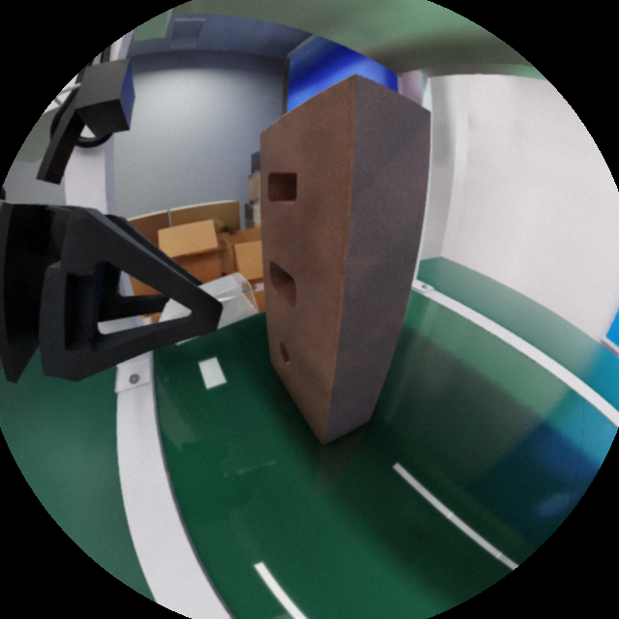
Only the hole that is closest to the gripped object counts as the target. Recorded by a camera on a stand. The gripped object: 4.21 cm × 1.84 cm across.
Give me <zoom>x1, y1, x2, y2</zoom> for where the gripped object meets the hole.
<zoom>90, 170, 330, 410</zoom>
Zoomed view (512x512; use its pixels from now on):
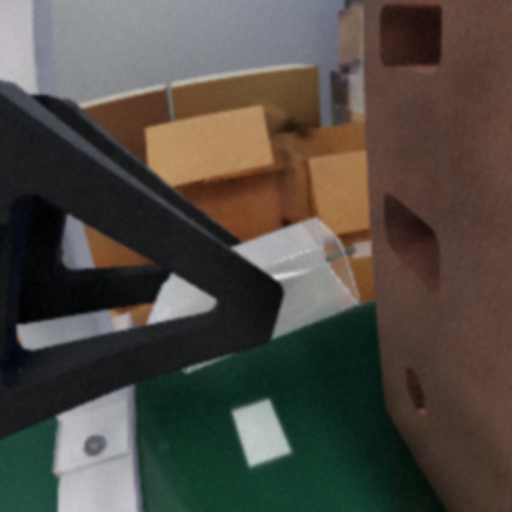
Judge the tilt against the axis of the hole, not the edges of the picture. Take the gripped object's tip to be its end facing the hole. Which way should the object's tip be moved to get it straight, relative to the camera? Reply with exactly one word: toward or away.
away
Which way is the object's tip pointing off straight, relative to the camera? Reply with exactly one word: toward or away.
toward
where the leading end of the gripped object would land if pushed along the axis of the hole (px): (408, 238)
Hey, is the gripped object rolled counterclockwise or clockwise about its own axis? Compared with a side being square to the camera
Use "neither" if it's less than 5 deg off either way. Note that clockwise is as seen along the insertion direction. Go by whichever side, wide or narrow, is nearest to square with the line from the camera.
clockwise
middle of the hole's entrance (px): (408, 238)
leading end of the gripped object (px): (355, 249)
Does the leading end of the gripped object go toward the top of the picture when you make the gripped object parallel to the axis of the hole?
no
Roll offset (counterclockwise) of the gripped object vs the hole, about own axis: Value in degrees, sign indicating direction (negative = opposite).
10
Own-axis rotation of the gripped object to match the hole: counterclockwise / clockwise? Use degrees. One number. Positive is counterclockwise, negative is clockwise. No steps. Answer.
-10
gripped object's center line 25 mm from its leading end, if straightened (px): (267, 267)
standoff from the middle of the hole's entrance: 16.0 mm
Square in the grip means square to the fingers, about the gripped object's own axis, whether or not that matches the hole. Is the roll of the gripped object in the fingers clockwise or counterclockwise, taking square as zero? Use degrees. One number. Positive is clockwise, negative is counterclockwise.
-7
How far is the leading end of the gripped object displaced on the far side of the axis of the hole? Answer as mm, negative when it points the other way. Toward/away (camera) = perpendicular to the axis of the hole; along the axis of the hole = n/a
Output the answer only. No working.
-0.2
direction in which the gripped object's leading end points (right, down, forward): [0.87, -0.35, 0.34]
